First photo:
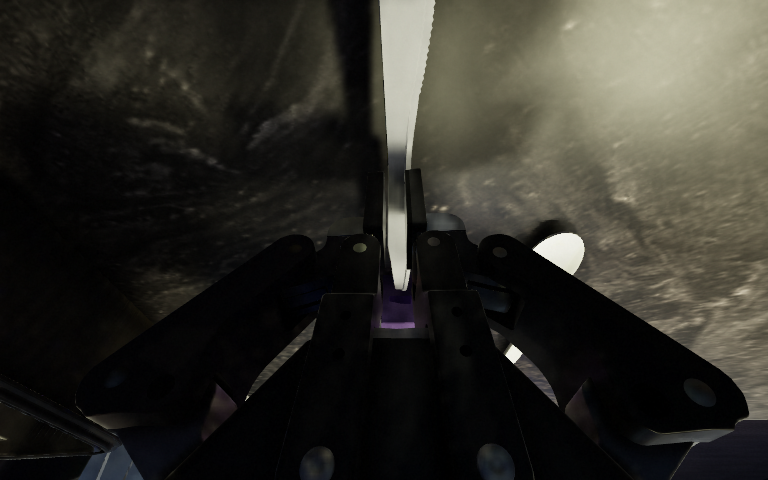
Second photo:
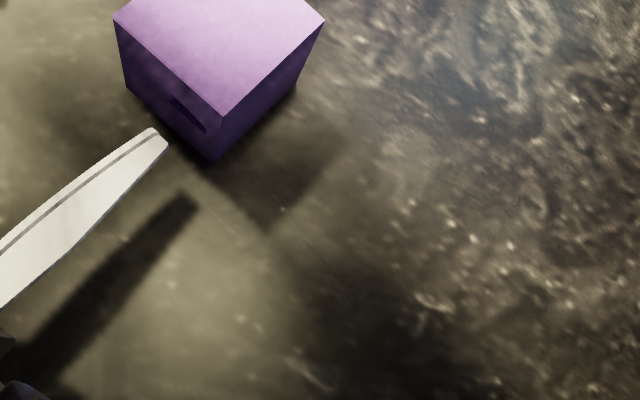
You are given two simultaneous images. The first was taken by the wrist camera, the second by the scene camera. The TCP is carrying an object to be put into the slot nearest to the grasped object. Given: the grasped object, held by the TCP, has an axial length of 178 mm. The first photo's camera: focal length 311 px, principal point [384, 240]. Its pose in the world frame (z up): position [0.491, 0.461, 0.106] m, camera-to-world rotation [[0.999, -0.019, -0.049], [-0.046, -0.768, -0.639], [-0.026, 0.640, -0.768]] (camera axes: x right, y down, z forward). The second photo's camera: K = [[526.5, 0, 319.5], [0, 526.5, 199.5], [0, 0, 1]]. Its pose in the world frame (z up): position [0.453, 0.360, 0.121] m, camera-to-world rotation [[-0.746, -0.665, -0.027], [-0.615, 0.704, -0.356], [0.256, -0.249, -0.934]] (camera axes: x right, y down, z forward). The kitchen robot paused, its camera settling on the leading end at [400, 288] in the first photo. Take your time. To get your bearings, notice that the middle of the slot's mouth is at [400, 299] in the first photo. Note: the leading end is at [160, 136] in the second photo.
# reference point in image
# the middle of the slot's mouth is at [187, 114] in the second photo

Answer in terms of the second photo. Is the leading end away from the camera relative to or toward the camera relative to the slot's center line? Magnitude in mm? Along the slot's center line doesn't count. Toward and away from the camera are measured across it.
0 mm
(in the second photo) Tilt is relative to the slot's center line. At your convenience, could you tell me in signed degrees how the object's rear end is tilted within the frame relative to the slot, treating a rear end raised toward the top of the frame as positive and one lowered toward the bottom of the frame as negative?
+2°
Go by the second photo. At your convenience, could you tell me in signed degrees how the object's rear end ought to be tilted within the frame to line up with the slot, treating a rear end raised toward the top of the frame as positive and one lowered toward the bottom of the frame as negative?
-2°
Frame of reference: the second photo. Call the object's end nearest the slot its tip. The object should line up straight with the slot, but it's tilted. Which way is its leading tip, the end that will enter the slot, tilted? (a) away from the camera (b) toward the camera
a
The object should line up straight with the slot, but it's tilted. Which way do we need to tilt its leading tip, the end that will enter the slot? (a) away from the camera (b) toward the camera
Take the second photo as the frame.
b
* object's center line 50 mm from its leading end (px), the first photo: [401, 221]
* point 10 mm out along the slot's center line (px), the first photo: [399, 288]
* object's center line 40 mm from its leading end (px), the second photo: [31, 247]
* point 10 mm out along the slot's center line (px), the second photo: [160, 139]
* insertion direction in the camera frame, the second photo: [0.61, -0.70, 0.36]
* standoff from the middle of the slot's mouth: 9 mm
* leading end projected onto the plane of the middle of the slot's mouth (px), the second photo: [186, 113]
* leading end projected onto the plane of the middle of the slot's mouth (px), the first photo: [401, 299]
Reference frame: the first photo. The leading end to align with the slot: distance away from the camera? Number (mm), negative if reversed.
0
